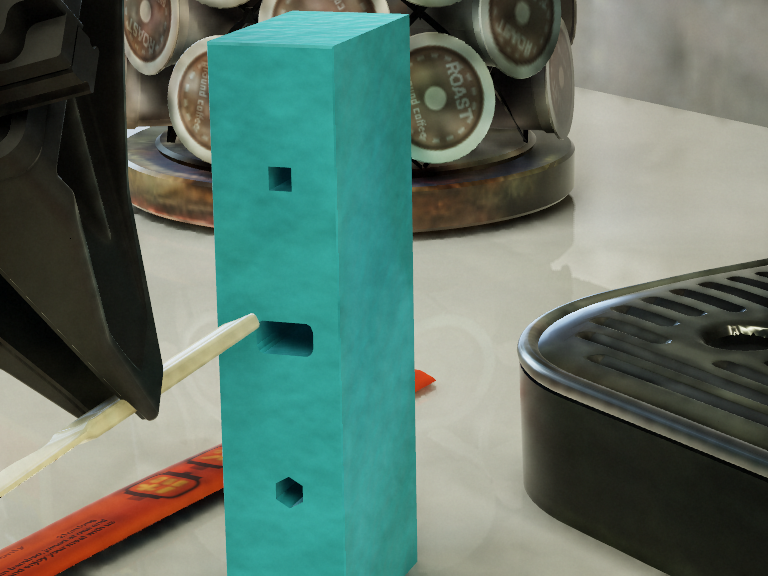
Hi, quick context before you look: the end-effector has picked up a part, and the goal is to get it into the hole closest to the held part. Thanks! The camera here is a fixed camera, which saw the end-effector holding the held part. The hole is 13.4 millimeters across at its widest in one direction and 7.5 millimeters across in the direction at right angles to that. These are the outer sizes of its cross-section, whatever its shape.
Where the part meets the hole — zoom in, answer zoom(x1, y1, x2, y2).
zoom(150, 200, 370, 420)
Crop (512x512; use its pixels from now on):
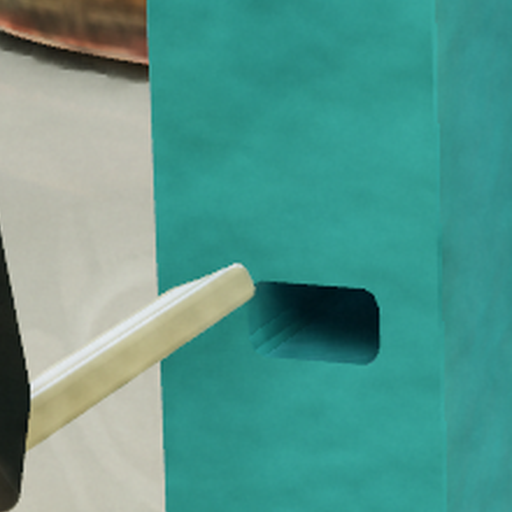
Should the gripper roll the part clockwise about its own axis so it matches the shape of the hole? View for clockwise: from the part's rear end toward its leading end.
Yes
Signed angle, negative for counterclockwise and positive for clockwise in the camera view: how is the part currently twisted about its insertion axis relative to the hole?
-24.0°
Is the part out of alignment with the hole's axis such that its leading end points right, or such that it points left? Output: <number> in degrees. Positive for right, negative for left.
-0.3
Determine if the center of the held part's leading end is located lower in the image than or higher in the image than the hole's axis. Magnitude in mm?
Higher, 5.3 mm
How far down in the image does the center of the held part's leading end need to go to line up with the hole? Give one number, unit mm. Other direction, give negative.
5.3
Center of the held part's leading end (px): [216, 289]
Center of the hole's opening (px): [313, 322]
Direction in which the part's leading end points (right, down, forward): [0.33, -0.24, 0.91]
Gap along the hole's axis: 9.5 mm
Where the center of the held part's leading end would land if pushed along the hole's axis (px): [255, 263]
